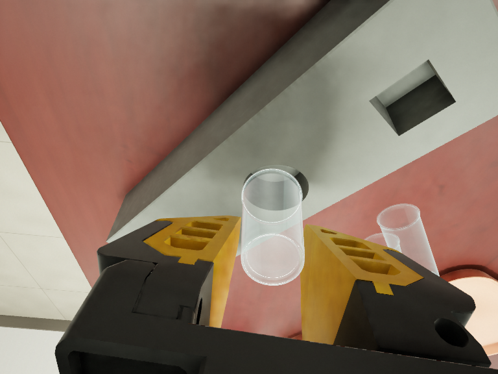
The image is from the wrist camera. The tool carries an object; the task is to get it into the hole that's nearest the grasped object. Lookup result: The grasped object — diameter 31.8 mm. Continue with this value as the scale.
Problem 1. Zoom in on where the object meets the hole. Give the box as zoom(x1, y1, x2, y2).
zoom(170, 130, 410, 370)
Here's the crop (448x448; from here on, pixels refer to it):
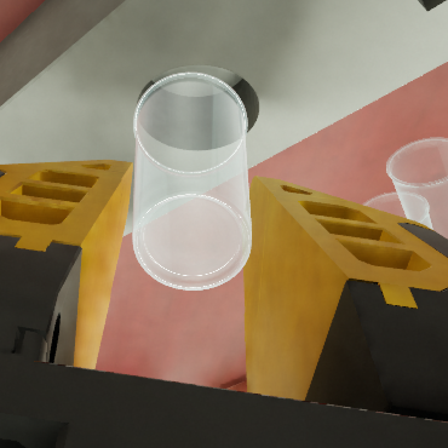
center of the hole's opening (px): [197, 111]
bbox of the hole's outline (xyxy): [136, 65, 259, 150]
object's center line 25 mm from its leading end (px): [190, 168]
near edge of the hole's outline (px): [197, 65]
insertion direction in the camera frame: [0.05, -0.71, 0.70]
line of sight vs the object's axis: 25°
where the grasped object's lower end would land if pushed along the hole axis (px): [189, 107]

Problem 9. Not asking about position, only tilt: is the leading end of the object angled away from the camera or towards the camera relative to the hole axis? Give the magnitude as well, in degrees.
22° away

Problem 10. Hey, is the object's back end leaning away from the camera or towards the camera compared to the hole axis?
towards
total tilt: 22°
